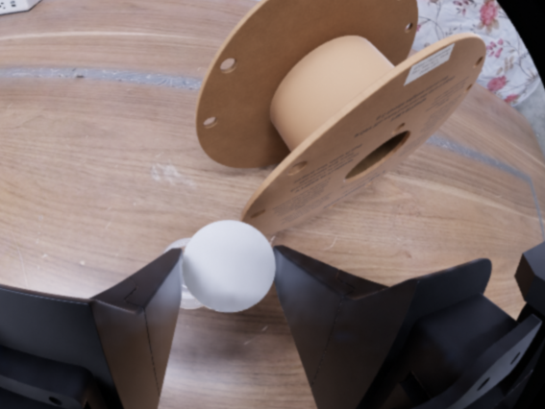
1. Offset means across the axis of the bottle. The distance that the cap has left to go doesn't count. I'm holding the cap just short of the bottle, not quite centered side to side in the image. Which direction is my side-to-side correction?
Leftward.
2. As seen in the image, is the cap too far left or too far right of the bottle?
Too far right
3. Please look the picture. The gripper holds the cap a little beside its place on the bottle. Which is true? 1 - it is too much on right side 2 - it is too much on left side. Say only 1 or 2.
1
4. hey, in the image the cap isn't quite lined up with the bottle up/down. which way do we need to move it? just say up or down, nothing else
up
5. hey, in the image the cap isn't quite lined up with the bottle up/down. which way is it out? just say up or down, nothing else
down
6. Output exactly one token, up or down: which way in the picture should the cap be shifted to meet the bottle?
up
